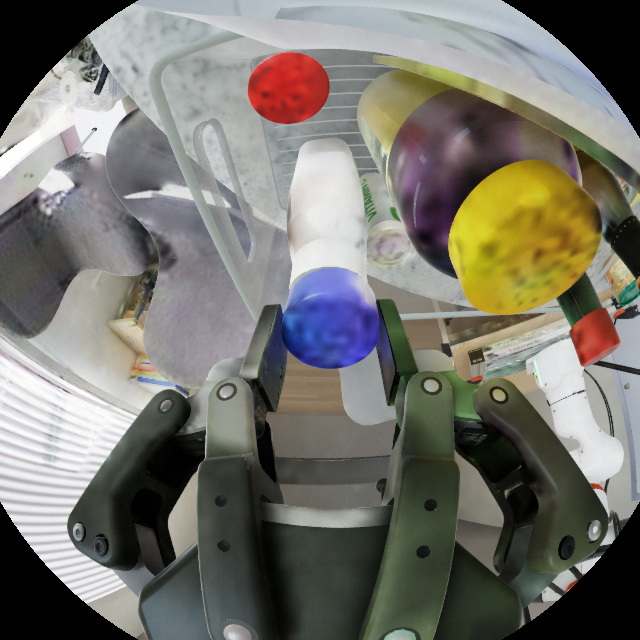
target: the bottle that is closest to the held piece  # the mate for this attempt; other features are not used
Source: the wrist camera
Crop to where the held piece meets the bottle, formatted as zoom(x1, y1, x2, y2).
zoom(280, 250, 420, 390)
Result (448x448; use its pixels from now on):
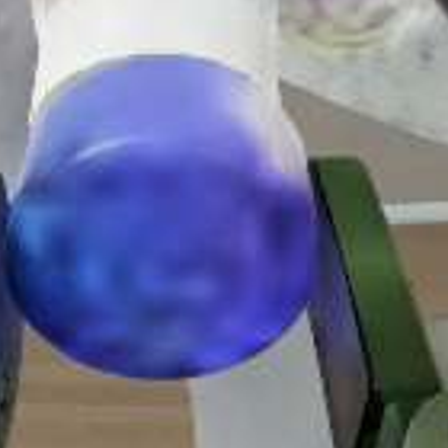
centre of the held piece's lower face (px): (164, 190)
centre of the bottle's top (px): (157, 146)
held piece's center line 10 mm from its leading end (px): (163, 239)
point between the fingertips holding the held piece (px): (163, 218)
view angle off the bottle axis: 52 degrees
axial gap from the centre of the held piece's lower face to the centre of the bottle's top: 7.0 mm
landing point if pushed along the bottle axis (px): (163, 147)
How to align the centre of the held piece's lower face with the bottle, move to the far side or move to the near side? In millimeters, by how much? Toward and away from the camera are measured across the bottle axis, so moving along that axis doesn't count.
near side, 0.4 mm
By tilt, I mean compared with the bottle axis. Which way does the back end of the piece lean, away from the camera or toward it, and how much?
Toward the camera, 18 degrees.
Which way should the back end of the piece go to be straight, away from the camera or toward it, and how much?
Away from the camera, 18 degrees.
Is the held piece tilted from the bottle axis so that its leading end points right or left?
right
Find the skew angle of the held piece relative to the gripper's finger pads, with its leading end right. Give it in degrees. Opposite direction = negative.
1
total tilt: 18 degrees
